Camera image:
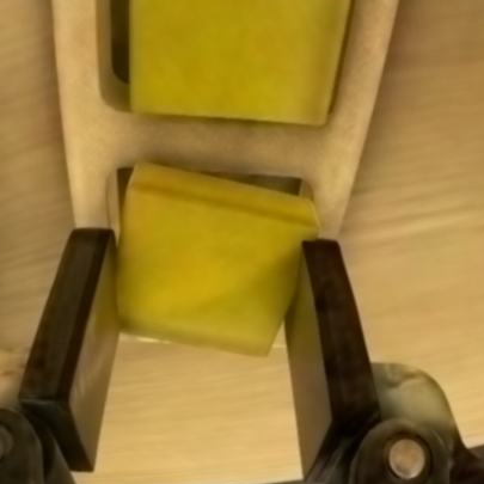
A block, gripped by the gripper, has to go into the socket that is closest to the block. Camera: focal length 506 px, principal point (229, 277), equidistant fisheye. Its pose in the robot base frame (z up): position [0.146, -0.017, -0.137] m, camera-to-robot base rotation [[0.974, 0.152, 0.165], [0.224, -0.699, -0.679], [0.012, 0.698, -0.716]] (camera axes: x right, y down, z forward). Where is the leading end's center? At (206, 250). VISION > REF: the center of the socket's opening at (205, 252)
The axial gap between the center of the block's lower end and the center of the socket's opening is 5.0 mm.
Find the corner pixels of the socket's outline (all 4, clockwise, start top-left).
(103, 166), (317, 179), (284, 318), (117, 310)

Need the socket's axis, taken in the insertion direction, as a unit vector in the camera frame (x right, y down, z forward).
[-0.01, -0.70, 0.72]

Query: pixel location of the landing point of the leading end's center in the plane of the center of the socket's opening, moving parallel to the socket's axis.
(207, 234)

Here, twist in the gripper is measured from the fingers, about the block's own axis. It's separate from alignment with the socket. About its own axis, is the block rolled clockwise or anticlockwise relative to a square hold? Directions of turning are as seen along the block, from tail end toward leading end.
clockwise

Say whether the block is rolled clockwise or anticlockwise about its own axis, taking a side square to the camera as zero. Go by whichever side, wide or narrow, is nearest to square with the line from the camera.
clockwise

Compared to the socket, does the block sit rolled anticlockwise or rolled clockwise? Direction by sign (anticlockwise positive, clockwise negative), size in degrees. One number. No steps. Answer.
-9

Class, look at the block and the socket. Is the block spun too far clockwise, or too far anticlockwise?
clockwise

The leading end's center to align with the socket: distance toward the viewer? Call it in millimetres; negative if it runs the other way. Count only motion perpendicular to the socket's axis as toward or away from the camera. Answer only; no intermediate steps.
-4.8

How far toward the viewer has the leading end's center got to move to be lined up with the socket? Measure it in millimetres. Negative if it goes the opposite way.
-4.8

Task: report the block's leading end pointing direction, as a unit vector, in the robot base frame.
[0.03, -0.13, -0.99]

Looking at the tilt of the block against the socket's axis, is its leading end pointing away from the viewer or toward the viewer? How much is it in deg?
7 degrees away

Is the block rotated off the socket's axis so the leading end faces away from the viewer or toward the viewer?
away

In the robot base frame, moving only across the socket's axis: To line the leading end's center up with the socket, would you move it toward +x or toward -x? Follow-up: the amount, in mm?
0.5 mm +x

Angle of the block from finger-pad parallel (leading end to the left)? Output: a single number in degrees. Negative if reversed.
0

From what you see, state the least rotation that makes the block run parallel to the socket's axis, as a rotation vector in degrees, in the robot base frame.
[7, 2, 0]
